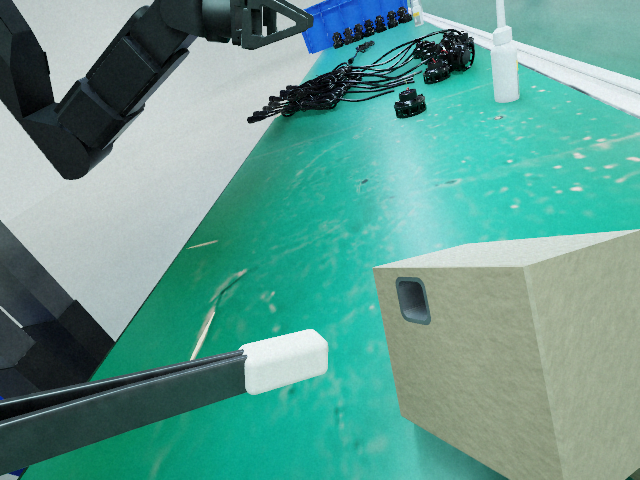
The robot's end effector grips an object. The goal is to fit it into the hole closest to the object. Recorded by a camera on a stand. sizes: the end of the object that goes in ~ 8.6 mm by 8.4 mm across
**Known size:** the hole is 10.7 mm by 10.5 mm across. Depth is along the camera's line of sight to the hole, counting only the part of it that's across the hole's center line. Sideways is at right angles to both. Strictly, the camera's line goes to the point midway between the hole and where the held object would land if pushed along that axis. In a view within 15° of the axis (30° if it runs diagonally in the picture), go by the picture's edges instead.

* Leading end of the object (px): (321, 349)
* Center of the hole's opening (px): (412, 300)
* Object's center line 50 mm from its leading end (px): (62, 419)
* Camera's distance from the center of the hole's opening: 10.6 cm
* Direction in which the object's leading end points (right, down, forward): [0.88, -0.10, 0.47]
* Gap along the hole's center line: 31 mm
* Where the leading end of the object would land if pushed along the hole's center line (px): (424, 314)
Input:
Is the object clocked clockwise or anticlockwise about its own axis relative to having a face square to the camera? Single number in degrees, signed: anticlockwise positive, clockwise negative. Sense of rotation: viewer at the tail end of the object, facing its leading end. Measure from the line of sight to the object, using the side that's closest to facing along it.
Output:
-33
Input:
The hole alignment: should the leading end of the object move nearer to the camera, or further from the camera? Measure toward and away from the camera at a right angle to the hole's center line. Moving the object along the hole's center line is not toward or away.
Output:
Further
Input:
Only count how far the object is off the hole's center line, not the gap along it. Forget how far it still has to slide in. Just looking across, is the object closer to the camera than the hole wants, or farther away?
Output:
closer
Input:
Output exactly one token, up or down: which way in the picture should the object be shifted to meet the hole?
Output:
up
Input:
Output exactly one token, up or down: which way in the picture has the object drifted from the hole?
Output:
down
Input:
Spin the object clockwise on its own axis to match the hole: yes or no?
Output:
No
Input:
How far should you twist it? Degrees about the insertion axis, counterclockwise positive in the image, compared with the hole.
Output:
+17
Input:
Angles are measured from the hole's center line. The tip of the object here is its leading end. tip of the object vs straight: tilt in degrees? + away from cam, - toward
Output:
+4°
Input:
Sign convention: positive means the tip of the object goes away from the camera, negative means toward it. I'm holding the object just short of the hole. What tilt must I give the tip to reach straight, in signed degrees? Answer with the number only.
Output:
-4
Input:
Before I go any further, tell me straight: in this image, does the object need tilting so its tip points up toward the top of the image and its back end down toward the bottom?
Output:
Yes
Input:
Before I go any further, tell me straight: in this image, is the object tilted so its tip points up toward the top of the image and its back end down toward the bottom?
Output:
No
